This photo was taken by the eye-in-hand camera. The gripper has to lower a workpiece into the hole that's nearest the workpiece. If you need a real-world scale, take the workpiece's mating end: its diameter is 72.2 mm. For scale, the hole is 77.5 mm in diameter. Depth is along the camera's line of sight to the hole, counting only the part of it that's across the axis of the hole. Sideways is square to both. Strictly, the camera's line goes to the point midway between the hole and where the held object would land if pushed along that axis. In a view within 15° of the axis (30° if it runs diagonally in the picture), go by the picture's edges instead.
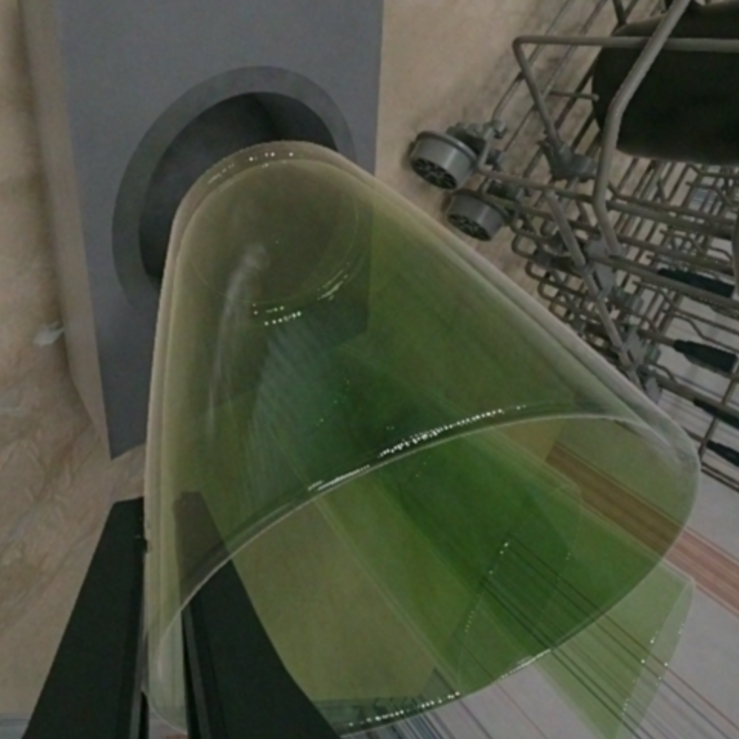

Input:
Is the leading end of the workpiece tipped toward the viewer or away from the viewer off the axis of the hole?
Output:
Away
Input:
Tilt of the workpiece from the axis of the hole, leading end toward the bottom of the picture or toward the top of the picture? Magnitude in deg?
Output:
Up, 21°
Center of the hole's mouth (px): [253, 212]
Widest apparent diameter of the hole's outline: 245 px
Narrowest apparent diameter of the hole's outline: 188 px
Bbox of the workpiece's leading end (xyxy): [171, 138, 369, 311]
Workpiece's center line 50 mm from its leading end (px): [334, 366]
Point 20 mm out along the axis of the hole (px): [292, 234]
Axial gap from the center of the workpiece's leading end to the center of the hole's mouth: 12.3 mm
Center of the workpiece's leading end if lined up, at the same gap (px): [276, 225]
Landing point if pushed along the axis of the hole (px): [250, 218]
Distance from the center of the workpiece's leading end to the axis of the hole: 2.3 mm
